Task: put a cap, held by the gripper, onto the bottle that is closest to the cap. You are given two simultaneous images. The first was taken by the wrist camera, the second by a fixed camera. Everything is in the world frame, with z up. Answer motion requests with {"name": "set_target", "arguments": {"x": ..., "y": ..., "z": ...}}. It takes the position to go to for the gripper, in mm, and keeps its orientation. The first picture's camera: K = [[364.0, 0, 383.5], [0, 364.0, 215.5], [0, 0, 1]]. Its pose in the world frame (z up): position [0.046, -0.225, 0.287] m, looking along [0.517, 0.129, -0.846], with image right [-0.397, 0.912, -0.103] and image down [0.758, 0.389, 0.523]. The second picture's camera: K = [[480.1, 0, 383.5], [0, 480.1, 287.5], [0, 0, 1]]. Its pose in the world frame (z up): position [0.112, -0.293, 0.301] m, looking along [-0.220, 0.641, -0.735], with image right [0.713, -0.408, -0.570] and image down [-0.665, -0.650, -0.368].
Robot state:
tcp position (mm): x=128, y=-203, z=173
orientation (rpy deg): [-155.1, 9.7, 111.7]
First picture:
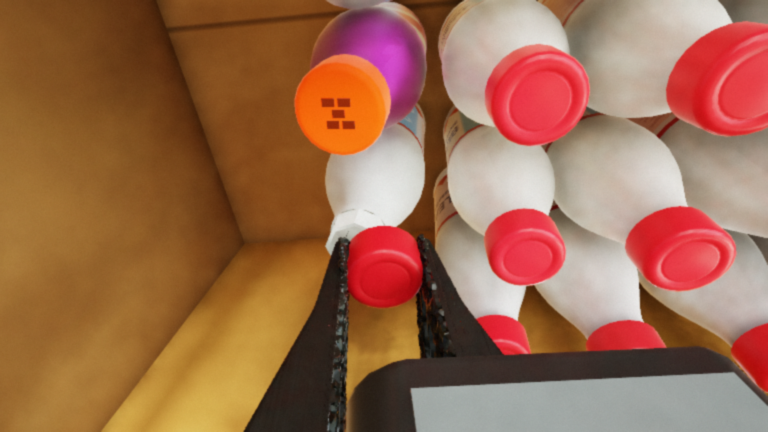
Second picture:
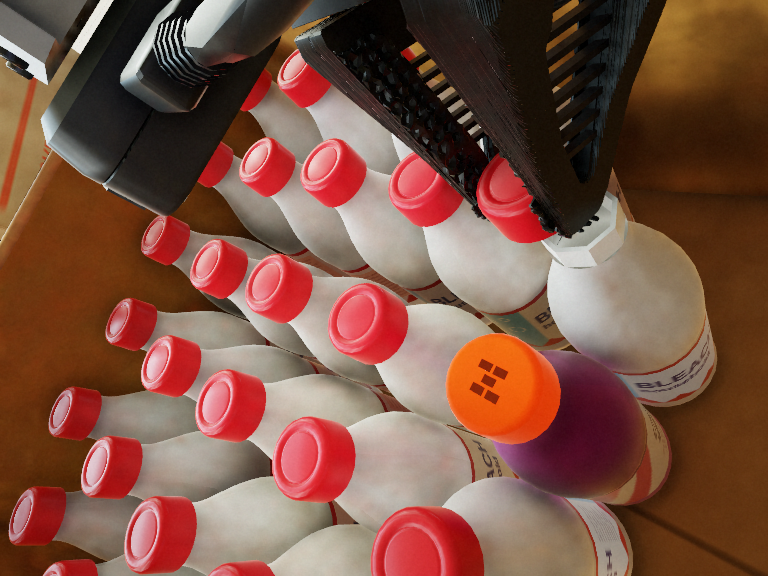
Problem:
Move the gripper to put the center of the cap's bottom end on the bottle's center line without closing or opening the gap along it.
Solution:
{"name": "set_target", "arguments": {"x": 132, "y": -214, "z": 173}}
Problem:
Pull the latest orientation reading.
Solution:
[-155.1, 9.7, 111.7]
